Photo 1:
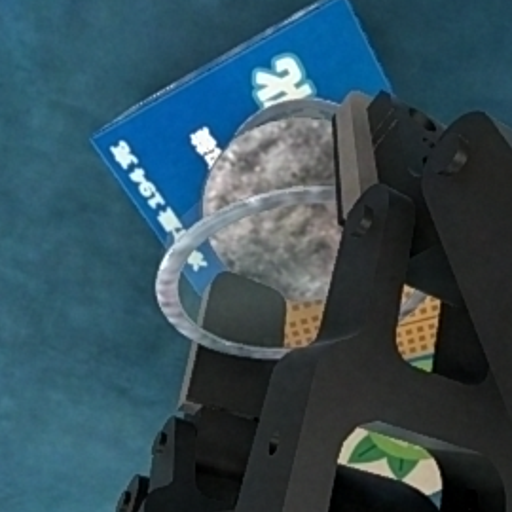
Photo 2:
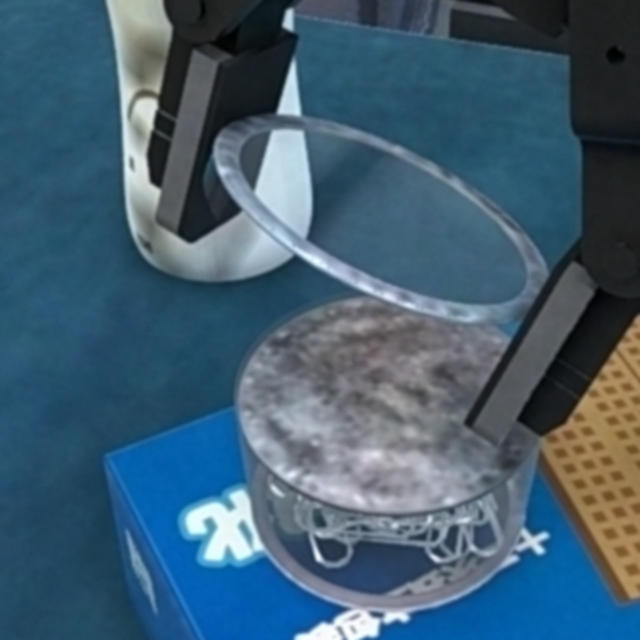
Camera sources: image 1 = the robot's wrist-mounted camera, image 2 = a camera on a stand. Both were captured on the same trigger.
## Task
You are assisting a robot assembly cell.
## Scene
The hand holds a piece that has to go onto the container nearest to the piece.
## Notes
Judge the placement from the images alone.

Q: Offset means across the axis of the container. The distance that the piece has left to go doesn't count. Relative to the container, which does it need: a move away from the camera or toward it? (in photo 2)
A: toward
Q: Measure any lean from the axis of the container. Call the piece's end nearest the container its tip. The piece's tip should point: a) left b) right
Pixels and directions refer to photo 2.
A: b
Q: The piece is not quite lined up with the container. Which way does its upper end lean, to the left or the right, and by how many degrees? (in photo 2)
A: To the right, 23°
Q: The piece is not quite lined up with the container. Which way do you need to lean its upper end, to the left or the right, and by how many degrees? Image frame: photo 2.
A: To the left, 23°
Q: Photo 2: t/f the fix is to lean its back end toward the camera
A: true
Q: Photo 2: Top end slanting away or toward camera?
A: away
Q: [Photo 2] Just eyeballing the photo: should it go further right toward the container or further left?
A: It should go further right.
